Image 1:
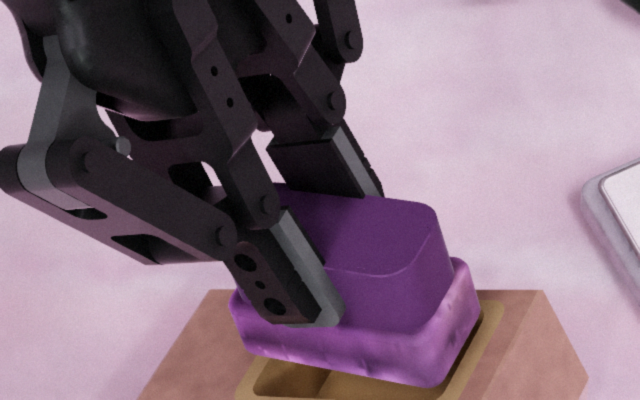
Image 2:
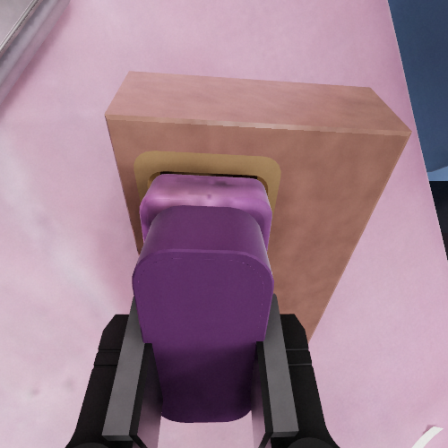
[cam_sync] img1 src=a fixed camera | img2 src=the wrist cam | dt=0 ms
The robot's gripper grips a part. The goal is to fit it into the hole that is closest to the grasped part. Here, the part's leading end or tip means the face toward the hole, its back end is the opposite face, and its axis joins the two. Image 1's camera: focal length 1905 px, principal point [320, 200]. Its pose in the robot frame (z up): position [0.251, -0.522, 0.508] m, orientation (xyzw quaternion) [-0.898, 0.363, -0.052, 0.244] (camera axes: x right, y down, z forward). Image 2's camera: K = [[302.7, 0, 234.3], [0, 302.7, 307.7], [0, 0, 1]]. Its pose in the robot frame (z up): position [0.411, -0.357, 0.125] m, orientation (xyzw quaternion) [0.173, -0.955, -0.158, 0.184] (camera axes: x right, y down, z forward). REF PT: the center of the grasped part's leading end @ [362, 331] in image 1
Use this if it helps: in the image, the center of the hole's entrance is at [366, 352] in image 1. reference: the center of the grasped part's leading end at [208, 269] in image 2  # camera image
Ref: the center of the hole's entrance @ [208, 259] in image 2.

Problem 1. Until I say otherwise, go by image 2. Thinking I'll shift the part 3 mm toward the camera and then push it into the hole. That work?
Not yet. That move goes the wrong way. Swing the part's back end 12° away from the camera, pivoting on its leading end. Shift the part 3 mm away from the camera. Then slide it straight in.
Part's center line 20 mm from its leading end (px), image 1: [343, 280]
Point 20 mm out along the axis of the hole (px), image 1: [335, 302]
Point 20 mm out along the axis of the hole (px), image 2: [208, 301]
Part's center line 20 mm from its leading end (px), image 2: [207, 306]
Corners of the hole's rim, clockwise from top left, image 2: [144, 170], [270, 175], [247, 313], [169, 313]
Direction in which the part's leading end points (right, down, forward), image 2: [-0.05, -0.64, 0.76]
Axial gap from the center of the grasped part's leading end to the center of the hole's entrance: 9 mm
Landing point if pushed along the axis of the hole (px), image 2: [209, 252]
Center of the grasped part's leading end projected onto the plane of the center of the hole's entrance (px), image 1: [375, 353]
